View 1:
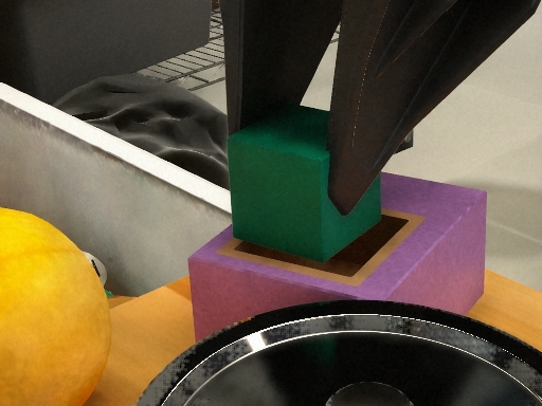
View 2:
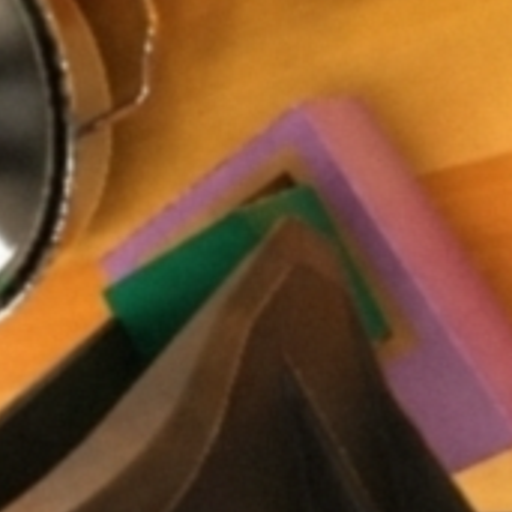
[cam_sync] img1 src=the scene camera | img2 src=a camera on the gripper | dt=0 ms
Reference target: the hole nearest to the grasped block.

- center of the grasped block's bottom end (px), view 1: (307, 229)
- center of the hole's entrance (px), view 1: (322, 234)
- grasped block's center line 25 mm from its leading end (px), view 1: (304, 143)
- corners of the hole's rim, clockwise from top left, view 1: (232, 249), (297, 197), (409, 220), (351, 277)
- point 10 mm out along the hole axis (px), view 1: (321, 200)
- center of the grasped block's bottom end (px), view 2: (285, 288)
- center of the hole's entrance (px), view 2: (268, 299)
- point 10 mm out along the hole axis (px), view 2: (244, 314)
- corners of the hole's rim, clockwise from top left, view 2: (155, 267), (286, 168), (395, 335), (252, 417)
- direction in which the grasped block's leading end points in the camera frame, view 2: [0.41, -0.22, 0.89]
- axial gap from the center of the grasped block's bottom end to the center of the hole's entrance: 0.5 mm
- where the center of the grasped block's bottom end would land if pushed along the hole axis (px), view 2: (286, 287)
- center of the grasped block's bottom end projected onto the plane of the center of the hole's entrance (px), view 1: (307, 231)
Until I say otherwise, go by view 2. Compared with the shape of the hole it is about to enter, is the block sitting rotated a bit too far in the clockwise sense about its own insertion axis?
Yes
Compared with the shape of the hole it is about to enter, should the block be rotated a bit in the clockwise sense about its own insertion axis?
No
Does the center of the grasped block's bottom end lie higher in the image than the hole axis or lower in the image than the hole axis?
higher
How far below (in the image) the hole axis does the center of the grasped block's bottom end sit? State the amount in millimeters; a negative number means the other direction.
-2.7
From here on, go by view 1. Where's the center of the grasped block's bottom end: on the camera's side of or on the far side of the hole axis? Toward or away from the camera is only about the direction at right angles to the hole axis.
far side
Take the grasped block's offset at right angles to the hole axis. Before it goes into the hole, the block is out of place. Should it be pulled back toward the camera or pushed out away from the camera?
Pulled back
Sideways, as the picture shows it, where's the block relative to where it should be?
Too far left
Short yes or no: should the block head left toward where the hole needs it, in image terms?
No
